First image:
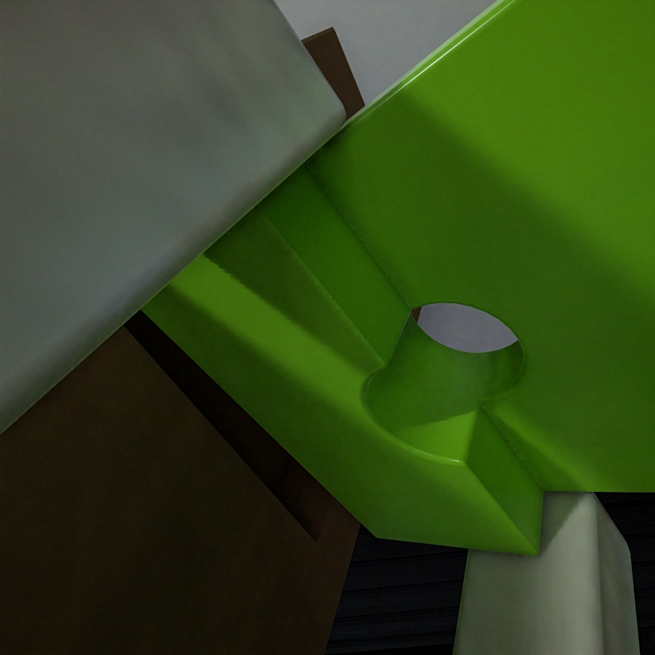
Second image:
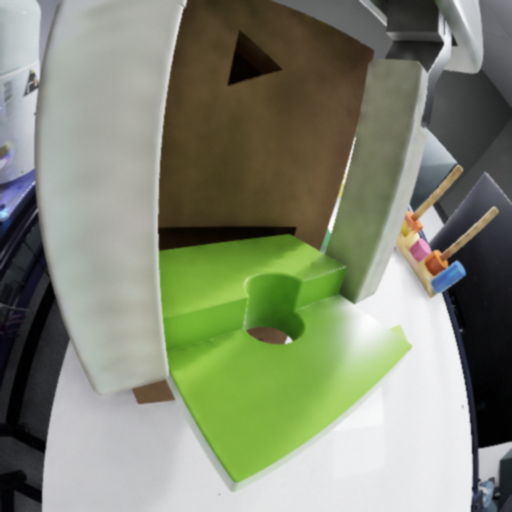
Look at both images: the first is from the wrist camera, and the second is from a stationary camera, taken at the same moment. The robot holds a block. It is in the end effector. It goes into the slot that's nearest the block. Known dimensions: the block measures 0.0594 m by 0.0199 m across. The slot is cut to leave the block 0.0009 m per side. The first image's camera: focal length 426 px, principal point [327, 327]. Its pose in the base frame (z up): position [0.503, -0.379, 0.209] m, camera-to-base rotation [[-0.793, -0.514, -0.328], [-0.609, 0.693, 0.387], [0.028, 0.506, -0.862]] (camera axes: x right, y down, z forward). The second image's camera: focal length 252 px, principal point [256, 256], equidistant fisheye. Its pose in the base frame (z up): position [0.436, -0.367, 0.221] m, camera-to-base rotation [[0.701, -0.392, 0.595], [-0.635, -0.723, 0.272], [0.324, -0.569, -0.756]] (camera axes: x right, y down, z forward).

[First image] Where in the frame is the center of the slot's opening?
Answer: [259, 395]
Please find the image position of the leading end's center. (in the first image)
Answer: [299, 391]
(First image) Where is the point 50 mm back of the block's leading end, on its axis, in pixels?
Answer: [639, 314]
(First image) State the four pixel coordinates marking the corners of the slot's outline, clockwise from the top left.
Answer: [97, 295], [190, 218], [349, 450], [317, 543]
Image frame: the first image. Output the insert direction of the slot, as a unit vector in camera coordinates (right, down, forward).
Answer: [-0.83, 0.16, 0.53]
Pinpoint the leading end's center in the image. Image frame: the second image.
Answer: [219, 268]
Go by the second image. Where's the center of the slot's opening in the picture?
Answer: [218, 253]
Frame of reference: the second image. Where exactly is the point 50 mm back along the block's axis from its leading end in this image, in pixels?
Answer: [326, 370]
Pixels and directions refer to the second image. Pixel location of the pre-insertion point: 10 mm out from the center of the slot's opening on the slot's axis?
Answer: [226, 268]
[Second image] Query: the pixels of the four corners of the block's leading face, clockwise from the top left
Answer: [130, 254], [289, 233], [280, 277], [137, 309]
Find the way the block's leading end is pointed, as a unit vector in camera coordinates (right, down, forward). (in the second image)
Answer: [-0.56, -0.42, 0.71]
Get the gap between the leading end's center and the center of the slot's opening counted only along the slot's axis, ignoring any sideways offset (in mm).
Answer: 7.5 mm
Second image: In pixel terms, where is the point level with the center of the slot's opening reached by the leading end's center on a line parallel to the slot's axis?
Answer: [214, 256]
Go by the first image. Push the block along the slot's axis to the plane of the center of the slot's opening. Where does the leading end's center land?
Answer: [266, 394]
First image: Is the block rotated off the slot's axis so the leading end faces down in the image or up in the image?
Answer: Down
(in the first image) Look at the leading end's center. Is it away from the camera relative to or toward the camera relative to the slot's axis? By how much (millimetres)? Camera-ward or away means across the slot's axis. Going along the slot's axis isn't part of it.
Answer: Away, 2.0 mm
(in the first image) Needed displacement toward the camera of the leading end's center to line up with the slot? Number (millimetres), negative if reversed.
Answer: 2.0
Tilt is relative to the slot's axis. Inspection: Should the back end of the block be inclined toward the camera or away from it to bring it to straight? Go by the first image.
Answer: The back end should be inclined 12° away from the camera.
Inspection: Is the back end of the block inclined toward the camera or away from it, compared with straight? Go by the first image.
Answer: The back end is inclined 12° toward the camera.
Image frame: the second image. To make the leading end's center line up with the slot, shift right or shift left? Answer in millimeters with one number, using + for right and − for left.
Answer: 1.9
